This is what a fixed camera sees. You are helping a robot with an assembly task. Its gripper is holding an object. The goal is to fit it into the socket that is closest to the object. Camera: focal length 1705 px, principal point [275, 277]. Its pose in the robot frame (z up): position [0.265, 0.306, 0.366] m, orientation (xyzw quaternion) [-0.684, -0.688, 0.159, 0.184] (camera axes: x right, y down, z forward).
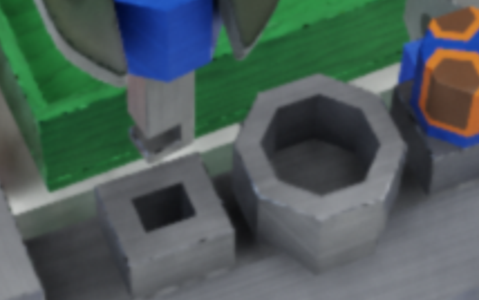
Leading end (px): [161, 140]
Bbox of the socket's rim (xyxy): [130, 181, 197, 233]
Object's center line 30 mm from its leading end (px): [159, 15]
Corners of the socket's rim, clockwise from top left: [130, 199], [181, 181], [197, 215], [145, 233]
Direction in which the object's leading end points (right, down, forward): [-0.05, 0.48, 0.87]
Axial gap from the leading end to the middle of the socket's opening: 20.8 mm
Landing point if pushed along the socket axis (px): [164, 211]
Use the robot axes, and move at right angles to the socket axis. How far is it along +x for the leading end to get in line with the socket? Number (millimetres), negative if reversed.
-0.7
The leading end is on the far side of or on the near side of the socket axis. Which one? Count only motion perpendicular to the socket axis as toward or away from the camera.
Near side
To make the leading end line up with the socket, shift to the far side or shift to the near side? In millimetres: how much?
Far side, 0.7 mm
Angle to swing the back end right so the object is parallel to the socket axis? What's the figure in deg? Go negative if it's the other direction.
-0.6
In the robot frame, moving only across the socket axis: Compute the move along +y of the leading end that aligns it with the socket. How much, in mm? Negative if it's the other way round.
-0.1
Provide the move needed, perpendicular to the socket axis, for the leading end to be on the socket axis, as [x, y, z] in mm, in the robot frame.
[-0.7, -0.1, 0.0]
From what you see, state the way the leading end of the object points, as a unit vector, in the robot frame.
[0.02, -0.01, -1.00]
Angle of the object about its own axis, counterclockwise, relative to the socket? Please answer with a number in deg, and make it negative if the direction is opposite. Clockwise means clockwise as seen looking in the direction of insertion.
9.1
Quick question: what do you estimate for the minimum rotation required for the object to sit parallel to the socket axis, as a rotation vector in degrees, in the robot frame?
[1, 1, 0]
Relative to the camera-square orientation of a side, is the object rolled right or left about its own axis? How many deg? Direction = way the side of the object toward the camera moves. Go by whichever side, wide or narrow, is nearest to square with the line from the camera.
Right, 29.3°
